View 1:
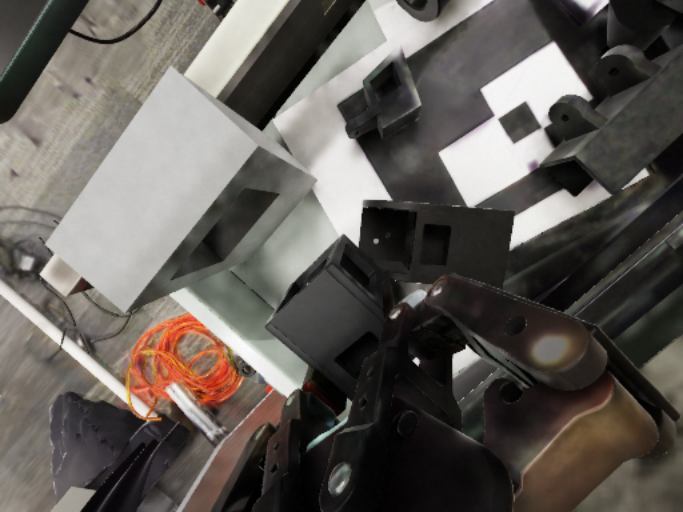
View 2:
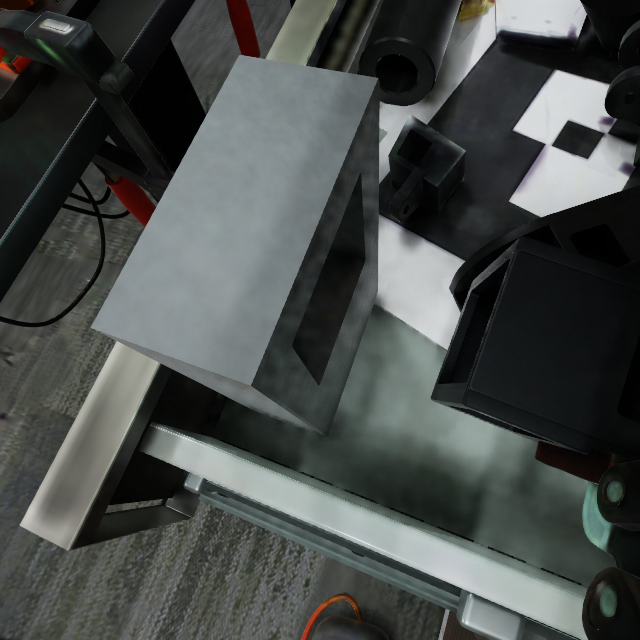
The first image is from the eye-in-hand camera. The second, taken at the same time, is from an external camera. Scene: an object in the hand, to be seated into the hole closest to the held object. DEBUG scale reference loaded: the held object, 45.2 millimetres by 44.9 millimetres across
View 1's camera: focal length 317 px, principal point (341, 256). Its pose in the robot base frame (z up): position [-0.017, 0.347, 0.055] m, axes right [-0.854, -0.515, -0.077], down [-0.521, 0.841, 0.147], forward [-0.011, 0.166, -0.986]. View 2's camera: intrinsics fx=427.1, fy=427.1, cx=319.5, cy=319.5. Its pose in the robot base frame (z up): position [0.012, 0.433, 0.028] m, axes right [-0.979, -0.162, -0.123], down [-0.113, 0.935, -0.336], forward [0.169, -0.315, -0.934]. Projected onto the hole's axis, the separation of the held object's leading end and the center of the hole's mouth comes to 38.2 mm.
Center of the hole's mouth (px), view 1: (232, 231)
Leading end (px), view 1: (306, 275)
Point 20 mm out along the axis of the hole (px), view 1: (265, 261)
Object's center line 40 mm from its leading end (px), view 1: (364, 328)
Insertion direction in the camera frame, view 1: [-0.74, -0.67, -0.04]
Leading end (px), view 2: (468, 329)
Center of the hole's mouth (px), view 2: (337, 292)
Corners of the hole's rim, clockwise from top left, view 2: (361, 170), (365, 260), (319, 386), (291, 345)
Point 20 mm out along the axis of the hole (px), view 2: (405, 312)
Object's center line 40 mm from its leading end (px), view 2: (606, 380)
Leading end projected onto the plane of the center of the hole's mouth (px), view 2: (345, 293)
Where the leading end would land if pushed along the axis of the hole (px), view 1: (247, 222)

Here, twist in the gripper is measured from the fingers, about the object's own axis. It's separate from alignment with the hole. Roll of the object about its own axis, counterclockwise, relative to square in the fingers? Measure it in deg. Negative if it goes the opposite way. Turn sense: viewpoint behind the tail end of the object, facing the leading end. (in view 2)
1

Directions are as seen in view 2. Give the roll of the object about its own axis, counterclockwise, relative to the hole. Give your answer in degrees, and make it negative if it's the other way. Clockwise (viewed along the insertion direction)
9

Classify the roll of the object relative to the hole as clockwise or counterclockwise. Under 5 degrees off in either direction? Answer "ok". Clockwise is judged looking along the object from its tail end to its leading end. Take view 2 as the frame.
Counterclockwise

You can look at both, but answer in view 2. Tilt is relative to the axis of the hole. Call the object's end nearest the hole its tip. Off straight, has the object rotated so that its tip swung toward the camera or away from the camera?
Toward the camera

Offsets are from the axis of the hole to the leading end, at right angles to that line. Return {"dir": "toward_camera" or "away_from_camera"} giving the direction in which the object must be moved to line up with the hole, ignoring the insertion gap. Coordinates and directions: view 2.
{"dir": "toward_camera"}

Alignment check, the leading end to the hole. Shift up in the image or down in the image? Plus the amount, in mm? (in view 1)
Down, 7.8 mm
